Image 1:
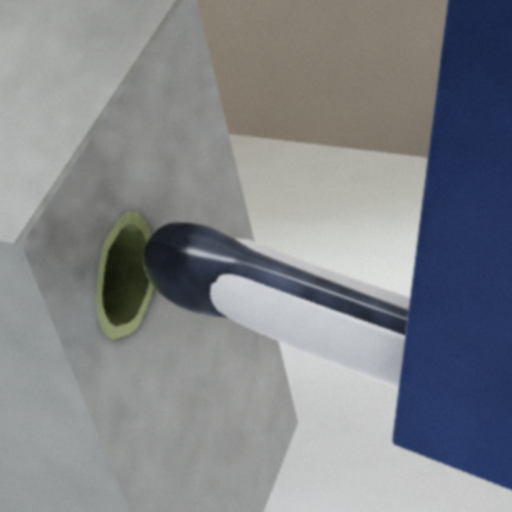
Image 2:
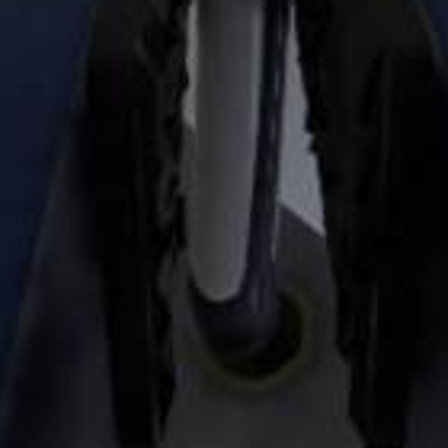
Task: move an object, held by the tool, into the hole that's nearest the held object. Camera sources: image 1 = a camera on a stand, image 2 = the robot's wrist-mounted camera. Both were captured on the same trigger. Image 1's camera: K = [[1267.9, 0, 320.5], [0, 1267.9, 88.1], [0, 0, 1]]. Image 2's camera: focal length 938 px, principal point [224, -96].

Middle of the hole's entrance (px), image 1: [127, 275]
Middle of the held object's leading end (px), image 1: [162, 256]
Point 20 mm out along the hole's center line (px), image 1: [282, 299]
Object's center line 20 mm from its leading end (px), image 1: [296, 299]
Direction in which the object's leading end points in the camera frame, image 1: [-0.82, -0.17, 0.54]
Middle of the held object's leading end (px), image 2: [232, 331]
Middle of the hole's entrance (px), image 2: [253, 330]
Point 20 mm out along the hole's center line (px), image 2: [209, 212]
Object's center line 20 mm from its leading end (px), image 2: [233, 195]
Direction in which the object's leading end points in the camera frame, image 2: [0.00, 0.91, 0.41]
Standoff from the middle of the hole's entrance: 4 mm
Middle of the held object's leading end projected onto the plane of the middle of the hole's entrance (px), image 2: [240, 351]
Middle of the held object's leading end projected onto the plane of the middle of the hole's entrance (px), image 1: [134, 252]
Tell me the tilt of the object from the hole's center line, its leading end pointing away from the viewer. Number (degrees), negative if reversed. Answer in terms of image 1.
13.3
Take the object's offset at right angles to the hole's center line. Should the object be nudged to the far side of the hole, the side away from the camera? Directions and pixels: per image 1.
No
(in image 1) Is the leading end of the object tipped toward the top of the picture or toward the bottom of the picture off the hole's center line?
Up
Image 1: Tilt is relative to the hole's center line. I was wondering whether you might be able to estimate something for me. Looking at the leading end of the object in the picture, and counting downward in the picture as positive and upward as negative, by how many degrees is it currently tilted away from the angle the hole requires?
-7.5°
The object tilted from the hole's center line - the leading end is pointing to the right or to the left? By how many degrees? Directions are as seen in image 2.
15.2 degrees left
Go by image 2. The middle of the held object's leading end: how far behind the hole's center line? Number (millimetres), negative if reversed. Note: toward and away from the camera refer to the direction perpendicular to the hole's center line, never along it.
-2
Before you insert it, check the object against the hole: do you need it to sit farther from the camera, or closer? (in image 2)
Farther
